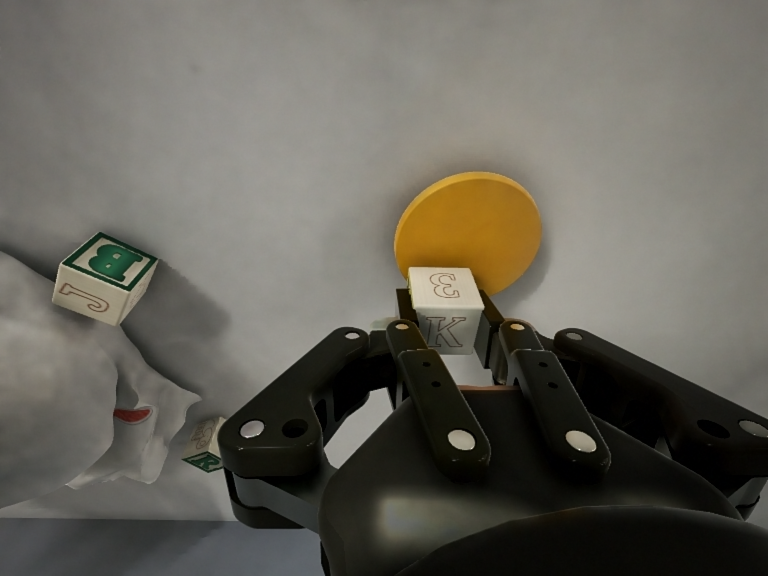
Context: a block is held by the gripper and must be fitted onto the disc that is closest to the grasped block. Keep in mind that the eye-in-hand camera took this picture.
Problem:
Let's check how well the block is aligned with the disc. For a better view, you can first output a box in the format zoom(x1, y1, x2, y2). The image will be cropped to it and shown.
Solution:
zoom(300, 120, 610, 430)
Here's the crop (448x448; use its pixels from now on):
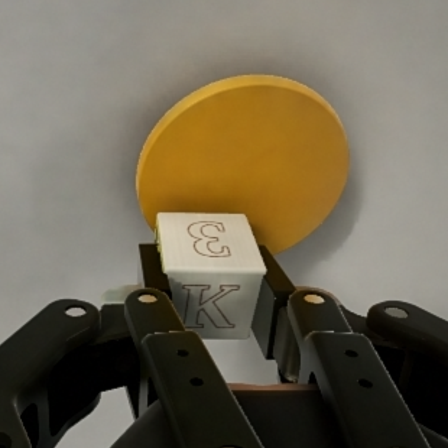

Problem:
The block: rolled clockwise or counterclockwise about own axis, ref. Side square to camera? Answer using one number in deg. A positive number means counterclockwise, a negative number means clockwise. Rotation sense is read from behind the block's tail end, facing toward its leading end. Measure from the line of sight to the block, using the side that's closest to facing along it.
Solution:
-16.5

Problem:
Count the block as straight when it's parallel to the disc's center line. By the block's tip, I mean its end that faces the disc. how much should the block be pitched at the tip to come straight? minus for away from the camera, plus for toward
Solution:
+2.1°

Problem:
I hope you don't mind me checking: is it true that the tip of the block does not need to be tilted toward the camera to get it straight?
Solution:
No

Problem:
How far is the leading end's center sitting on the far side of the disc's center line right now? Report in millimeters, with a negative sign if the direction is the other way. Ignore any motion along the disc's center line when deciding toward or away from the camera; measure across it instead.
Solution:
14.4

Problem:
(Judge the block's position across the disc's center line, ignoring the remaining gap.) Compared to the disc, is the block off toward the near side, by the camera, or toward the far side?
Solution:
Toward the far side, 14.4 mm.

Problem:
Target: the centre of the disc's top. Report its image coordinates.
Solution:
(242, 186)

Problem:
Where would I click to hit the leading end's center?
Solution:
(196, 247)

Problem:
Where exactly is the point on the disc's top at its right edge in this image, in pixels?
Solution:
(351, 153)

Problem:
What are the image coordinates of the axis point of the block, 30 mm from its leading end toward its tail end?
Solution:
(209, 306)

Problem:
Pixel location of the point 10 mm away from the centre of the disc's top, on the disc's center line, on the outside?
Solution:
(249, 203)

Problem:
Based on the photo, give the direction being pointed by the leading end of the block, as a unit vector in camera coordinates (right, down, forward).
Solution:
[-0.02, -0.60, 0.80]

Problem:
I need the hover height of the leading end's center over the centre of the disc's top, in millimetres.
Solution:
7.2 mm

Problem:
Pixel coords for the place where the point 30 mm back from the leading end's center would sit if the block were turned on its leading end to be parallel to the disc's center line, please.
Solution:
(209, 309)

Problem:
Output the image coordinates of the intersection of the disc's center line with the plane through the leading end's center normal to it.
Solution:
(247, 198)

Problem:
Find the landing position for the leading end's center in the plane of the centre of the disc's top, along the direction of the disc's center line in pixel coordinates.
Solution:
(193, 234)

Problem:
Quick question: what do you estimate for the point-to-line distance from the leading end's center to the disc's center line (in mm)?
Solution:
25.5 mm
